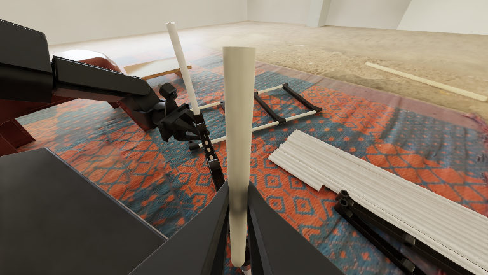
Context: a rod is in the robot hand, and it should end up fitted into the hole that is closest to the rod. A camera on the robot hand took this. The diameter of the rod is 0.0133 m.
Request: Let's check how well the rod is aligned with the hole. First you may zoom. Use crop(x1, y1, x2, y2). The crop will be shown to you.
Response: crop(180, 175, 280, 275)
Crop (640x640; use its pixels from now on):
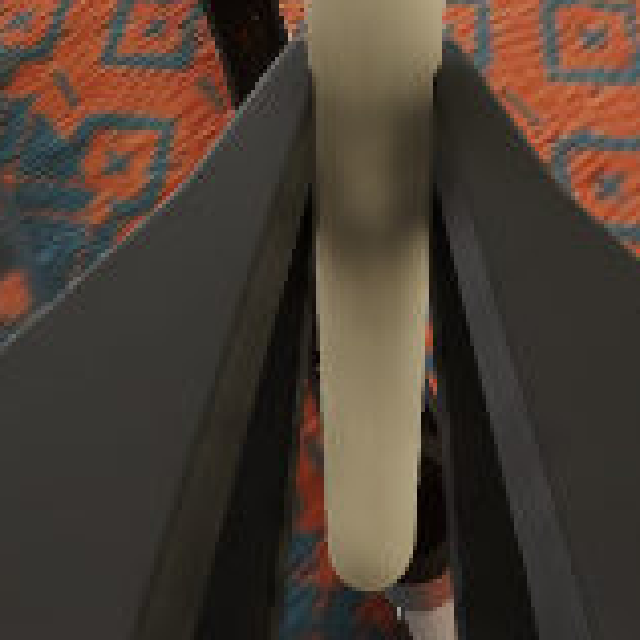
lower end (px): (371, 537)
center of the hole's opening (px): (411, 503)
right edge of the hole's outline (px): (454, 503)
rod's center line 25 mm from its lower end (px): (371, 452)
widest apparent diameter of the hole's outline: 107 px
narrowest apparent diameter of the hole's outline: 85 px
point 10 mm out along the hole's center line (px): (408, 489)
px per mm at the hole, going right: 6.3
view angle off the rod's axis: 21°
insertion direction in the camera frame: [0.05, 0.74, 0.67]
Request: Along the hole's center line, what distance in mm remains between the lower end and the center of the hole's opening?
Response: Unclear when looking along the axis: about 0 to 17 mm. A look from the side would help.
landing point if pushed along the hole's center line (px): (372, 540)
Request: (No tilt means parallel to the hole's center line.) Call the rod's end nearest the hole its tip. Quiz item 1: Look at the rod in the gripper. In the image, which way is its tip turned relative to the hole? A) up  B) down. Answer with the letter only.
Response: B
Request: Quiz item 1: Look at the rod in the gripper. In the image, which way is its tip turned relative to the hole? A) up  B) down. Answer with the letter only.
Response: B
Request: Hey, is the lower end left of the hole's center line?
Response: yes
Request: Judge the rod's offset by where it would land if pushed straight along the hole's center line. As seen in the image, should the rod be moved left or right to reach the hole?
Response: Right
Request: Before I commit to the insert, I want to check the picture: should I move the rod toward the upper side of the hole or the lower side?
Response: Move it toward the upper side in the picture.
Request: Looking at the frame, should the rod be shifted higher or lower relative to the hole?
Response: Higher
